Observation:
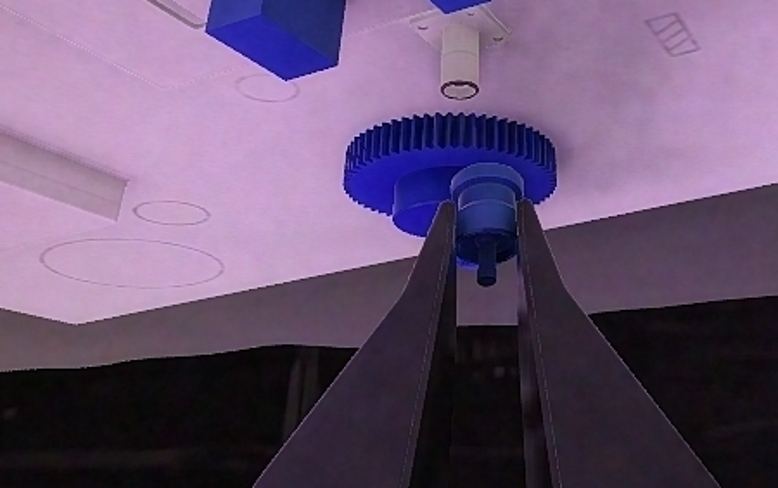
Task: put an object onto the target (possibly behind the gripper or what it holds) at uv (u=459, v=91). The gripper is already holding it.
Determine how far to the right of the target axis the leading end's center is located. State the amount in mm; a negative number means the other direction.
+6.0
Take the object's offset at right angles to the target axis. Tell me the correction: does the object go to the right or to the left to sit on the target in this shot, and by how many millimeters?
To the left, 6.0 millimeters
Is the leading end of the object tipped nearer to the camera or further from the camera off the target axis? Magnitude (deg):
Further, 12.9°
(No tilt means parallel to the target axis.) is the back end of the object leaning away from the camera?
no
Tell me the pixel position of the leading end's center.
(487, 182)
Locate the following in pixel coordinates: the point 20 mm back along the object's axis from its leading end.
(487, 271)
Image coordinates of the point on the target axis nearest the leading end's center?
(457, 183)
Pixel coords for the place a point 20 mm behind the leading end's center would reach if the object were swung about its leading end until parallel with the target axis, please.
(487, 280)
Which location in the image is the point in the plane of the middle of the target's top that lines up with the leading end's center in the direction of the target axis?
(487, 90)
